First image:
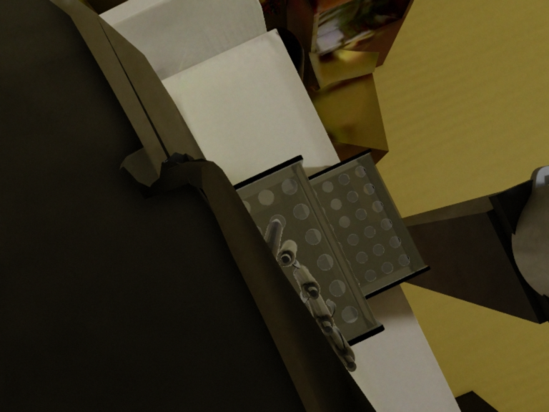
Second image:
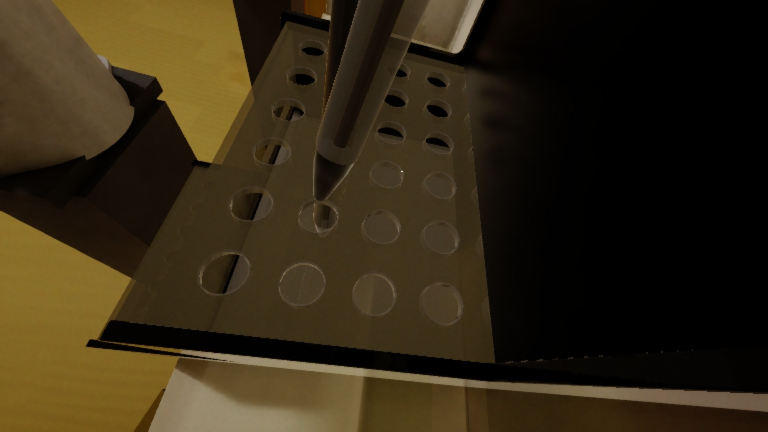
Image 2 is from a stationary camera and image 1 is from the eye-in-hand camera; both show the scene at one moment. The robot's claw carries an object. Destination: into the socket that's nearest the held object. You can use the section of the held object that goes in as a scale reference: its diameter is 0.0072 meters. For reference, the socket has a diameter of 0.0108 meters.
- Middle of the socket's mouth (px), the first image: (277, 222)
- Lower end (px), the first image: (276, 221)
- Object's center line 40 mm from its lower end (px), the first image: (271, 241)
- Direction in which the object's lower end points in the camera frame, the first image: [0.08, -0.28, 0.96]
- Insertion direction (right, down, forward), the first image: [0.04, 0.10, 0.99]
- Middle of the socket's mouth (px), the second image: (318, 215)
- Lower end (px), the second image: (319, 198)
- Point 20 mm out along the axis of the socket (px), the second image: (319, 173)
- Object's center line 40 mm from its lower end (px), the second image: (380, 36)
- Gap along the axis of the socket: 10 mm
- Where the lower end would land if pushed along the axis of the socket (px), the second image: (318, 216)
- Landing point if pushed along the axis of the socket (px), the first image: (277, 222)
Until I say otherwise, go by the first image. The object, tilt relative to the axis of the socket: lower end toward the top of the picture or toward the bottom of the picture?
Up
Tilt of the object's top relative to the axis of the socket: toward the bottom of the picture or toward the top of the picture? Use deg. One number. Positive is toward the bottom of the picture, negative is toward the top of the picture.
+21.7
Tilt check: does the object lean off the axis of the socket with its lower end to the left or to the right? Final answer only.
Right
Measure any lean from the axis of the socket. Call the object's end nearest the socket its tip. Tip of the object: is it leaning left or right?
Right.
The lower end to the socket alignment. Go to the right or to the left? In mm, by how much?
0 mm
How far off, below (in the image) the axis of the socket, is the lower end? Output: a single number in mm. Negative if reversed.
0
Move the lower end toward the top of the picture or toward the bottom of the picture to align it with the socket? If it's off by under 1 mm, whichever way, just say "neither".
neither
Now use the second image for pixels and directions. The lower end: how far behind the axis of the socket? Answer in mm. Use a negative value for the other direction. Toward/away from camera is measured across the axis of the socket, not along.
0
